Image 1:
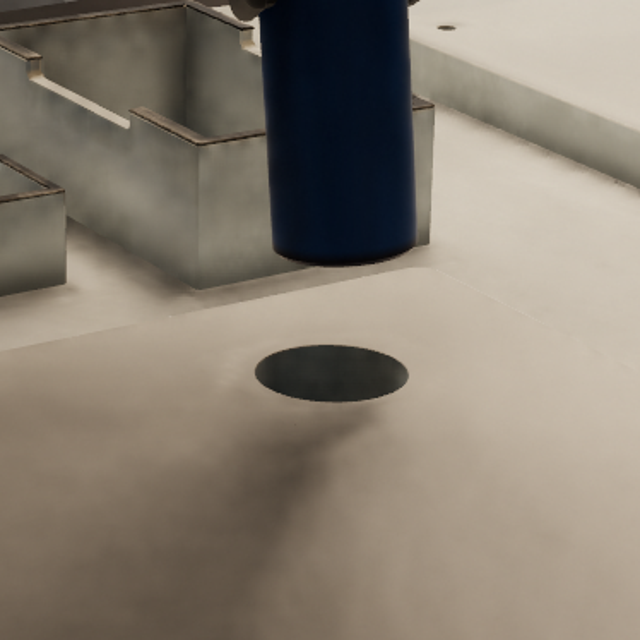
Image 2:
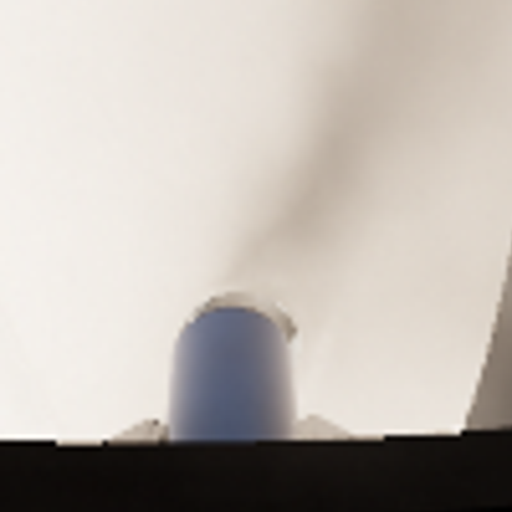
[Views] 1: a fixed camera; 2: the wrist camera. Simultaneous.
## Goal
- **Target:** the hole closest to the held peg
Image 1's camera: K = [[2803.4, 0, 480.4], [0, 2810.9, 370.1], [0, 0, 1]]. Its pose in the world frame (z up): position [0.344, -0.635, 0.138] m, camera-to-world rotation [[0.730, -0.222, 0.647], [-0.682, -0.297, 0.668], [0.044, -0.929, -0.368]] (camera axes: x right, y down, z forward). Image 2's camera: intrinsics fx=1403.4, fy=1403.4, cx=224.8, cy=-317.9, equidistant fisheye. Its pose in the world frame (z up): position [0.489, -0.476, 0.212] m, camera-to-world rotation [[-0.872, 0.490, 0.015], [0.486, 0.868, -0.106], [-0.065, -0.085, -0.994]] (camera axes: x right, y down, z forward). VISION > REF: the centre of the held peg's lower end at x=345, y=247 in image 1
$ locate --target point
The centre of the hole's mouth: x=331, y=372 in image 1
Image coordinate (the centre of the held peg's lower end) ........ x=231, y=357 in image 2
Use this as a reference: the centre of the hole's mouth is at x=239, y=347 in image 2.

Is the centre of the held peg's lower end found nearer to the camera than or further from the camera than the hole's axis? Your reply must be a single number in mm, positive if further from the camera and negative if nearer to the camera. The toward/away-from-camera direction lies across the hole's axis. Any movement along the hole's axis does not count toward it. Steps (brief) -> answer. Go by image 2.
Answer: Image 2: leading end at x=231, y=357, hole at x=239, y=347
Image 1: leading end at x=345, y=247, hole at x=331, y=372
Let g be the gap along the axis, d the offset away from image 2's camera, and s the offset to the right in image 2
s ≈ -0.8 mm
In image 2 it looks 1.6 mm out along the axis: 0.38 g + 0.92 d = 1.6
In image 1 it looks 13.6 mm out along the axis: 0.93 g + 0.37 d - 0.02 s = 13.6
Solving: g = 16.7 mm, d = -5.1 mm
Answer: -5.1
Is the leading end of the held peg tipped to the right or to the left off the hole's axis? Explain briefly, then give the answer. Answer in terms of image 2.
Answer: Leading end at x=231, y=357
20 mm back along its center line: x=232, y=430
If it were straight, that would be at x=221, y=420
The difference has a component of 12.2 px to the right
At about 8.51 px/mm, that's 12.2 / 8.51 = 1.4 mm
Its rear end leans asin(1.4 / 20) = 4° that way, so its leading end points to the left
Answer: left
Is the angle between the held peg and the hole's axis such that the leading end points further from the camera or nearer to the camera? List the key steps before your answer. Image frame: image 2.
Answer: Leading end at x=231, y=357
20 mm back along its center line: x=232, y=430
If it were straight, that would be at x=221, y=420
The difference has a component of 9.0 px further from the camera
At about 7.34 px/mm, that's 9.0 / 7.34 = 1.2 mm
Its rear end leans asin(1.2 / 20) = 3° that way, so its leading end points nearer to the camera
Answer: nearer
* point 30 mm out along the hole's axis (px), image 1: x=338, y=115
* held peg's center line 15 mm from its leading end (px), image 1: x=338, y=113
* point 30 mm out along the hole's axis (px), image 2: x=225, y=435
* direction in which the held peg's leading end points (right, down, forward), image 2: [0.00, 0.01, 1.00]
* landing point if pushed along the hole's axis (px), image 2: x=238, y=314
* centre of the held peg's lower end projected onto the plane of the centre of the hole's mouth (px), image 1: x=341, y=389
